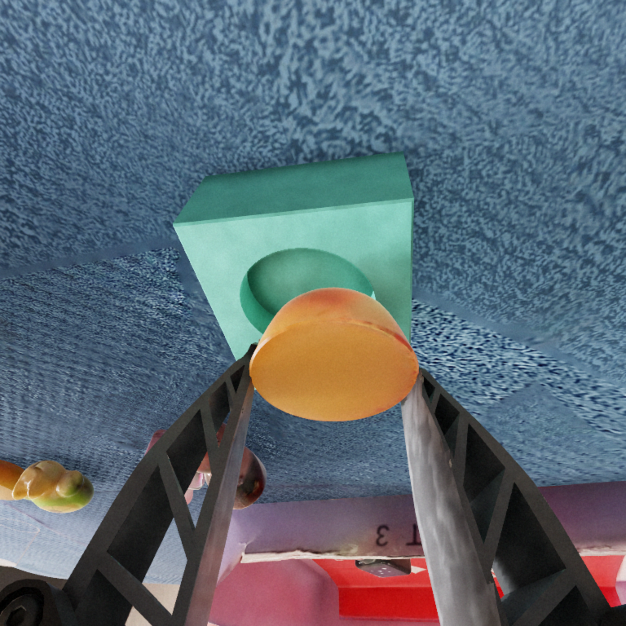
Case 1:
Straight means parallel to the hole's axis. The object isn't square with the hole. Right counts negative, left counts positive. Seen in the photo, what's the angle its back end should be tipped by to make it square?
4°
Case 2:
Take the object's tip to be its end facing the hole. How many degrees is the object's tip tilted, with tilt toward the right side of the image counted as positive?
-4°
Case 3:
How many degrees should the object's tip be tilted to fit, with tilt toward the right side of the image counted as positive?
4°
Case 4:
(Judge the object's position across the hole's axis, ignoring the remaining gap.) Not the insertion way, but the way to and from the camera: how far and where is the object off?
0.7 mm too far from the camera
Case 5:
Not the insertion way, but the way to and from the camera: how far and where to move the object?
0.7 mm closer to the camera
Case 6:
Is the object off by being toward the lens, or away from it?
Away from the lens, 0.7 mm.
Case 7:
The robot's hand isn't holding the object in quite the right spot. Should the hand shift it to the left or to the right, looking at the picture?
It should shift it to the left.
